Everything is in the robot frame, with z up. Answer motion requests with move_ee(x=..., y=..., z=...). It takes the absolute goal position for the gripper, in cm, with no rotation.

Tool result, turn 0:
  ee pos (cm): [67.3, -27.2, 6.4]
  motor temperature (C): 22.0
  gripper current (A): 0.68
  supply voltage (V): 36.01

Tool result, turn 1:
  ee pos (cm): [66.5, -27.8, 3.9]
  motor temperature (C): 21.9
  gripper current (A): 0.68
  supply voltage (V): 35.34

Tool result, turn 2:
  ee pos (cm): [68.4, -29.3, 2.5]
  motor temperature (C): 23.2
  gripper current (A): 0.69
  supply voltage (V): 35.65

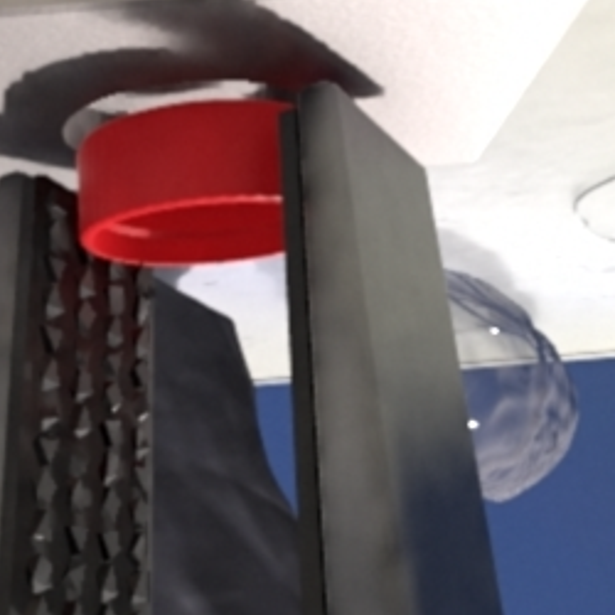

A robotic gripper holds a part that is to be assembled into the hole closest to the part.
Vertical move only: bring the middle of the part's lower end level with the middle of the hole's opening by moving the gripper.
move_ee(x=68.4, y=-29.3, z=2.2)
